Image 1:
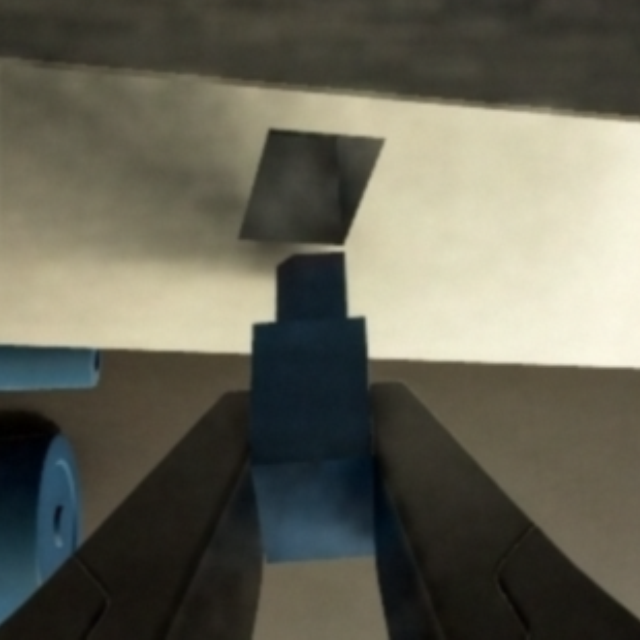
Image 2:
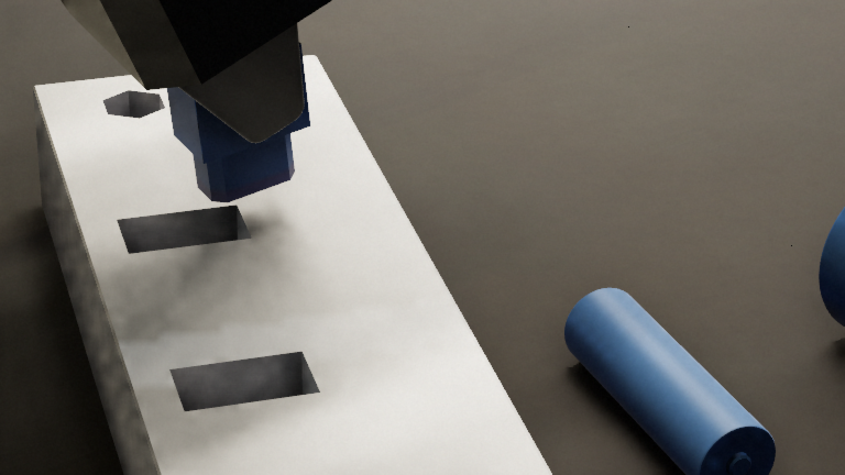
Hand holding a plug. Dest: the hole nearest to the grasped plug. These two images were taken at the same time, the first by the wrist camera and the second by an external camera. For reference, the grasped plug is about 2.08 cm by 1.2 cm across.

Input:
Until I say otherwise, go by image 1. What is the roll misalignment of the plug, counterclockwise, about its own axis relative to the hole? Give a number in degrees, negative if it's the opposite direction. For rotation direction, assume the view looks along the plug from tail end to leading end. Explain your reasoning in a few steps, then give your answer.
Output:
Across its leading end, its midline runs from (280, 298) to (347, 294)
Matched to the hole, that would run from (281, 293) to (347, 299)
So it's rolled about 15° counterclockwise
Answer: 15

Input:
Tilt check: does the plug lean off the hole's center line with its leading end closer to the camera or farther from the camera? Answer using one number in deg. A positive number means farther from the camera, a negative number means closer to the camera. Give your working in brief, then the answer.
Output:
If it were straight, the plug would be seen about 60° from end-on
It's seen about 54° from end-on
Its tail end leans 60 - 54 = 6° closer to the camera, so its leading end points farther from the camera
Answer: 6

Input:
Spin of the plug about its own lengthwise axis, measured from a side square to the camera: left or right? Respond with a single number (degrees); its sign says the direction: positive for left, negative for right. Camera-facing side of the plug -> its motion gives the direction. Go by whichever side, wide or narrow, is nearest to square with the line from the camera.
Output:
3

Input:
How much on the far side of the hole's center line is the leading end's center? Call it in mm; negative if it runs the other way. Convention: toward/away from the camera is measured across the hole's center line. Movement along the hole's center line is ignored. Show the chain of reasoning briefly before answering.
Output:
Image 1: leading end at (314, 296), hole at (308, 191)
Image 2: leading end at (248, 181), hole at (183, 228)
Let g be the gap along the axis, d the offset away from image 1's camera, and s the offset to the right in image 1
s ≈ 0.1 mm
In image 1 it looks 12.4 mm out along the axis: 0.82 g + 0.57 d = 12.4
In image 2 it looks 11.8 mm across the axis (right is positive): 0.93 d - 0.38 s = 11.8
Solving: g = 6.3 mm, d = 12.7 mm
Answer: 12.7

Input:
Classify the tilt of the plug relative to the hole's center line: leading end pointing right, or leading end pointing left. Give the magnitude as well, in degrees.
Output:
right, 2°

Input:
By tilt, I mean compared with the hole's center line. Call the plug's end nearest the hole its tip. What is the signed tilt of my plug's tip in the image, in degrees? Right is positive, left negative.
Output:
2°
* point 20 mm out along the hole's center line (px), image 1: (316, 351)
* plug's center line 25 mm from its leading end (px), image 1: (316, 496)
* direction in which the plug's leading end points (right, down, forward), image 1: [-0.07, -0.68, 0.73]
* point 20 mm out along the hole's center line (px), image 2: (178, 126)
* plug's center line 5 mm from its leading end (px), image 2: (245, 157)
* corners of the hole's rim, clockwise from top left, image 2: (116, 219), (236, 204), (251, 238), (128, 253)
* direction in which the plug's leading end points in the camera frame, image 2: [0.07, 0.83, 0.55]
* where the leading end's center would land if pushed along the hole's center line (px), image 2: (249, 212)
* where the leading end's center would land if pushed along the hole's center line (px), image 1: (312, 251)
